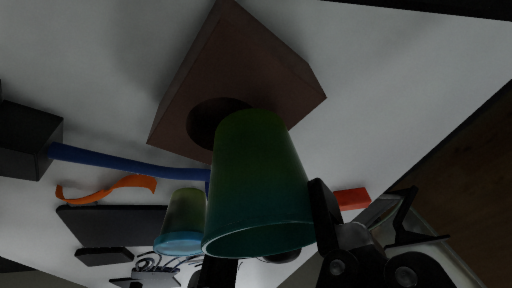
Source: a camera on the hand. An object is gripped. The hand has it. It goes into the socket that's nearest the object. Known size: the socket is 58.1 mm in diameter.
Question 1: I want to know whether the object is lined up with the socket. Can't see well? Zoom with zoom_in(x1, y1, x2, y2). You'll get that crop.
zoom_in(130, 0, 380, 250)
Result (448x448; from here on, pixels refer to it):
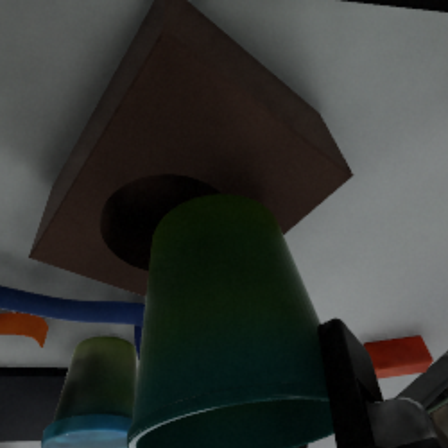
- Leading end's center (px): (216, 238)
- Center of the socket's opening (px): (170, 230)
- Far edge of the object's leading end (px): (215, 274)
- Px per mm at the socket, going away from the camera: 1.7
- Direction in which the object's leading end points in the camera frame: [-0.13, -0.78, 0.61]
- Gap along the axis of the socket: 9.2 mm
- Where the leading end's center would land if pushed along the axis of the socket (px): (214, 223)
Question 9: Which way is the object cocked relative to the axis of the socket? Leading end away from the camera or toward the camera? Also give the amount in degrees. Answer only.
Toward, 3.5 degrees
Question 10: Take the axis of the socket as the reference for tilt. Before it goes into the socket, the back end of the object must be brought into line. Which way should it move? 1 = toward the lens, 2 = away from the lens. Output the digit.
1
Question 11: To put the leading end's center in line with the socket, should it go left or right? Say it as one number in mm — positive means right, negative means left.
-19.3
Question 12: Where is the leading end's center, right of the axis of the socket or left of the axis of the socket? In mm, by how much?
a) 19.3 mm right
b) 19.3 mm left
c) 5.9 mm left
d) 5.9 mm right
a
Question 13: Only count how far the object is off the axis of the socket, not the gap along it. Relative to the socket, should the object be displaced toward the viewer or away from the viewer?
Away from the viewer
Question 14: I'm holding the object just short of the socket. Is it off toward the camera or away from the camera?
It's off toward the camera.
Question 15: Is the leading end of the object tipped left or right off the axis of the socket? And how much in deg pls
Left, 1.5 degrees
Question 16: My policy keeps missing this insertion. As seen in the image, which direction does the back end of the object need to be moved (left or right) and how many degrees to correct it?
Left, 1.5 degrees
